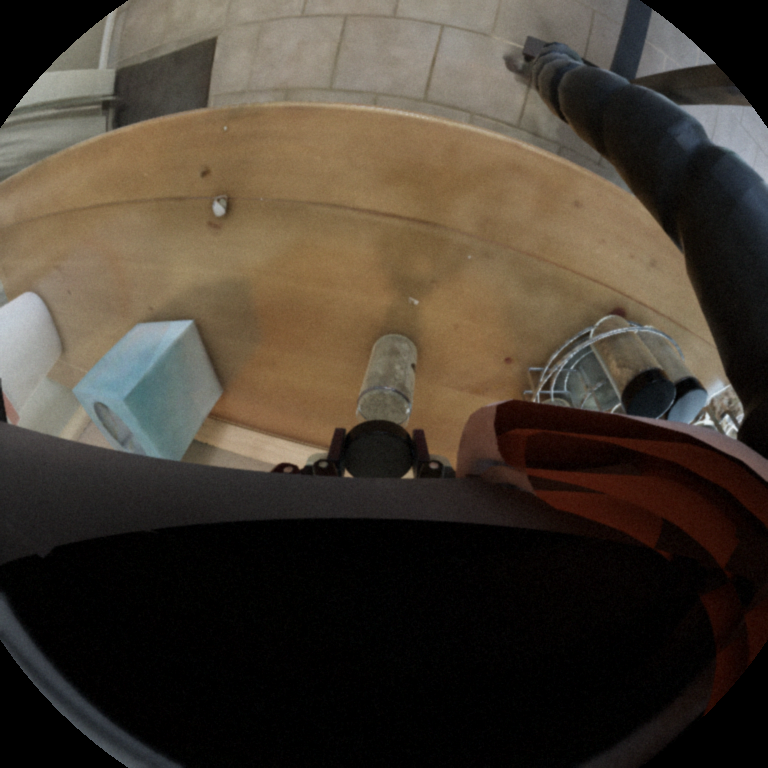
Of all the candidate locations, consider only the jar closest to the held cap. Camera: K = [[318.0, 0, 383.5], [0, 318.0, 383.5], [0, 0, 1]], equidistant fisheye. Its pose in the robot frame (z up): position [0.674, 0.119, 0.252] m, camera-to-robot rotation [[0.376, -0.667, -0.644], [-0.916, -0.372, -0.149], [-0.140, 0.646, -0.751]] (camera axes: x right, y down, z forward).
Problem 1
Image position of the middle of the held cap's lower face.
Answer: [378, 447]
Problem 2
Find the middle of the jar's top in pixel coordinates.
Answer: [382, 418]
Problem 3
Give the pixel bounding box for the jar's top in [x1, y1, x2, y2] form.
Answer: [355, 398, 408, 435]
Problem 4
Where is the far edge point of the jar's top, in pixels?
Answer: [378, 435]
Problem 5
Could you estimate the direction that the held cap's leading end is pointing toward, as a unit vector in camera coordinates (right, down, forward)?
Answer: [-0.02, -0.49, 0.87]
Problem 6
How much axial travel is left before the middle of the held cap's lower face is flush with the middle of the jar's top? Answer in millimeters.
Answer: 37.6 mm
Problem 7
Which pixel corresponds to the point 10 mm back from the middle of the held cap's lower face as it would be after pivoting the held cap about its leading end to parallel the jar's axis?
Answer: [375, 459]
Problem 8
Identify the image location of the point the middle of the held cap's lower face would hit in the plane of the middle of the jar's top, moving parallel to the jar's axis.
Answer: [386, 406]
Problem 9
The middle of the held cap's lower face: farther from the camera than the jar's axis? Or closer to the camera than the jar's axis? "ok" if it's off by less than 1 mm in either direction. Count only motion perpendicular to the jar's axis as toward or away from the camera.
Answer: closer
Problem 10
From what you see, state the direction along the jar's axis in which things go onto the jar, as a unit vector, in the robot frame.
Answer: [0.00, 0.00, -1.00]
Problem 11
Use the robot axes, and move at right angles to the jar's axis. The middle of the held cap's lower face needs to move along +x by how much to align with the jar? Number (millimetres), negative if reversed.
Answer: -13.0
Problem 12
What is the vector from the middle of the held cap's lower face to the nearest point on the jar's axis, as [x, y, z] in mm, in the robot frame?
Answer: [-13.0, -2.1, 0.0]
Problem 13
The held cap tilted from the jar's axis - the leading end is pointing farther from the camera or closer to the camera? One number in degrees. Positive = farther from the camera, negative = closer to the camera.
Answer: 12.8
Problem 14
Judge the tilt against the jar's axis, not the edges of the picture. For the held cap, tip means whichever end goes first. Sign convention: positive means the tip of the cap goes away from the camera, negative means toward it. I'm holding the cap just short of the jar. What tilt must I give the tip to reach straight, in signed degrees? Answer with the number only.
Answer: -12.8
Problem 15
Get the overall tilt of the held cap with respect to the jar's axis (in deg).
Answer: 14.8
